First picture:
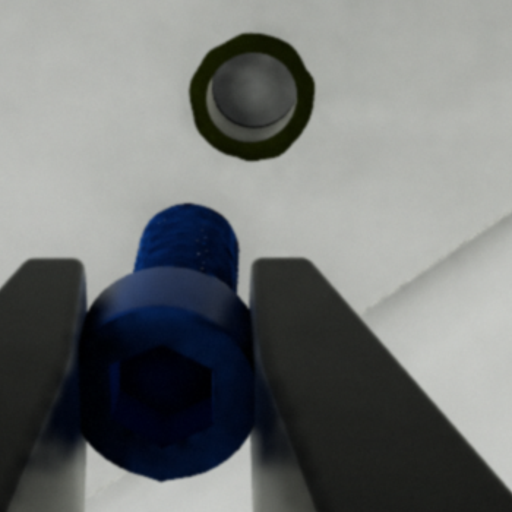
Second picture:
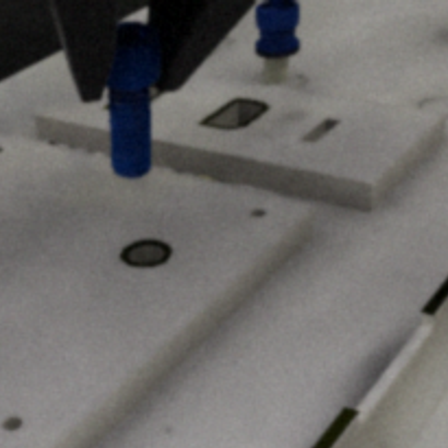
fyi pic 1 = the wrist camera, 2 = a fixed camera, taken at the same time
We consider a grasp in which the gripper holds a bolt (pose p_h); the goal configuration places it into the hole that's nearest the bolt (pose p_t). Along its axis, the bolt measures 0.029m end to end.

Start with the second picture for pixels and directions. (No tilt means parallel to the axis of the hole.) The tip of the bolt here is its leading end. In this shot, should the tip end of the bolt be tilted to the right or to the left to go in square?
It should be tilted to the right.
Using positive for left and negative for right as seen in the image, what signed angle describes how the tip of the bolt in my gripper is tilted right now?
3°
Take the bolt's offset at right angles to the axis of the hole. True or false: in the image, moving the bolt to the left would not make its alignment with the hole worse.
False
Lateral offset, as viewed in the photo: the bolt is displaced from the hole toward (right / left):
Left
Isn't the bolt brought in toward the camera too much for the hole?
Yes
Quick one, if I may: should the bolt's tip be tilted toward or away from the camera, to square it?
Toward
